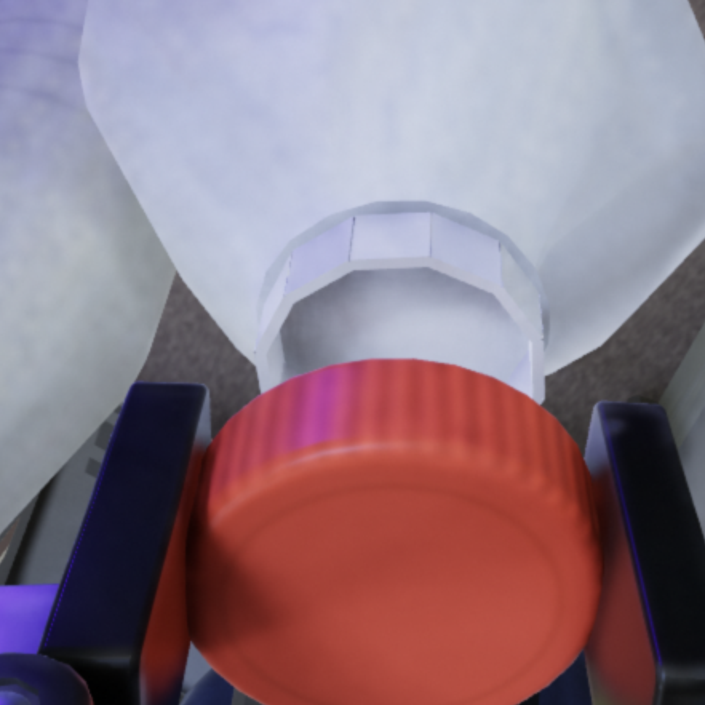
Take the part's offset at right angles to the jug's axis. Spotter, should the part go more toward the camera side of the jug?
No
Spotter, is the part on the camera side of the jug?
Yes
